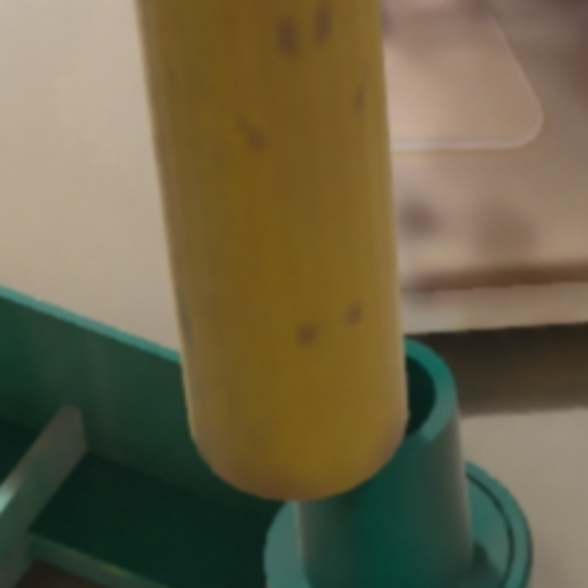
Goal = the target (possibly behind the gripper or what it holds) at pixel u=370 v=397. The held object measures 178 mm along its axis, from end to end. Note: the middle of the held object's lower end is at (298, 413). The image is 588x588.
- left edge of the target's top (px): (283, 407)
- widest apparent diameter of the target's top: 172 px
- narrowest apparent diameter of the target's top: 128 px
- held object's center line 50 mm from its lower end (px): (260, 33)
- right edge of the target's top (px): (456, 387)
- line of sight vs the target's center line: 42 deg
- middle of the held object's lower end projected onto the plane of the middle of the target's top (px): (301, 436)
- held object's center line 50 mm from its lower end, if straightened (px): (249, 6)
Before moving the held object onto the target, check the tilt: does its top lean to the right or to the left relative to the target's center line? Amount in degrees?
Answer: right, 1 deg
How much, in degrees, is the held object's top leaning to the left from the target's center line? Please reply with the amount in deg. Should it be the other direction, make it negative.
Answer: -1
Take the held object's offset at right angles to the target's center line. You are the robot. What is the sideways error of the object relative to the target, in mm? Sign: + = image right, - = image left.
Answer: -6.5 mm
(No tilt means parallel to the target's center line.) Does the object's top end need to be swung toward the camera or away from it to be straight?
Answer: The top end needs to be swung away from the camera.
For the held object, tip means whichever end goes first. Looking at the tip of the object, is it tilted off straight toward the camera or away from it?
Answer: Away
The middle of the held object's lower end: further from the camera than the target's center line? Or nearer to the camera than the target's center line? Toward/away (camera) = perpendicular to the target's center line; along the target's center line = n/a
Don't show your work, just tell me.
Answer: nearer
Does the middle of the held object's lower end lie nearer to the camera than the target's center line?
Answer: yes
